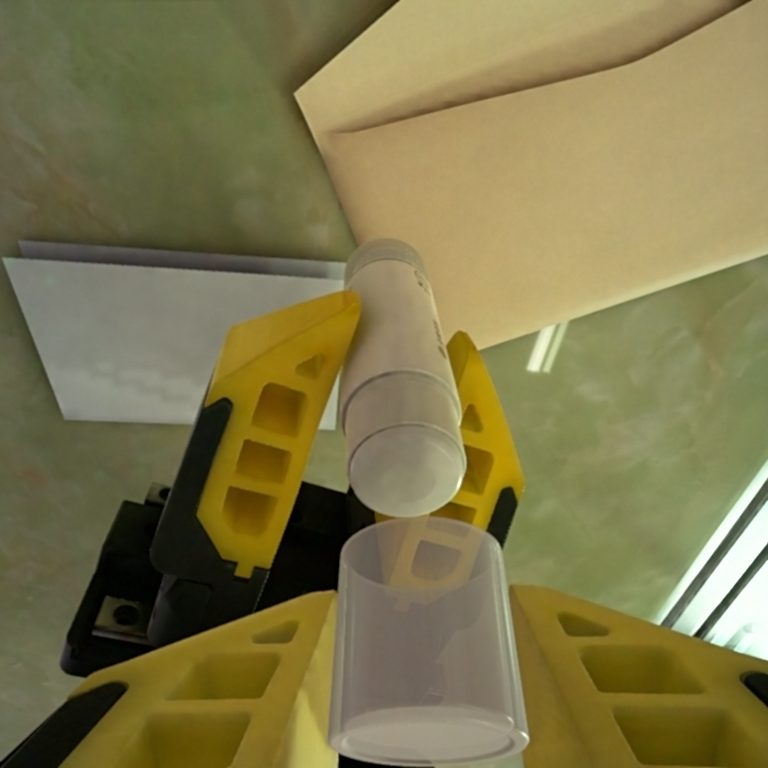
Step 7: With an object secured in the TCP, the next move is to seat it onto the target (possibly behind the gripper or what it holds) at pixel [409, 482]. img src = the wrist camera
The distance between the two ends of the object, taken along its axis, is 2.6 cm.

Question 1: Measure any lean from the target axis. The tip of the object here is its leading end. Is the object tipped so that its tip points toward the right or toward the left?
Its tip points toward the right.
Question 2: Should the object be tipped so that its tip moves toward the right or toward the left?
Its tip should move toward the left.
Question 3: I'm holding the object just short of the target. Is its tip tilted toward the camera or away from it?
Toward the camera.
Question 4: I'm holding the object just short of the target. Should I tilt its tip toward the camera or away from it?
Away from the camera.
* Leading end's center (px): [420, 556]
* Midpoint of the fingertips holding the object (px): [423, 614]
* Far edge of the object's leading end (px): [427, 590]
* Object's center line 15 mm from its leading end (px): [424, 655]
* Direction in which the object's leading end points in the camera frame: [0.01, -0.73, 0.68]
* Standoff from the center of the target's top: 16.2 mm
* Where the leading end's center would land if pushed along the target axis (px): [410, 484]
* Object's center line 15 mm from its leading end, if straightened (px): [433, 644]
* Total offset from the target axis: 0.5 mm
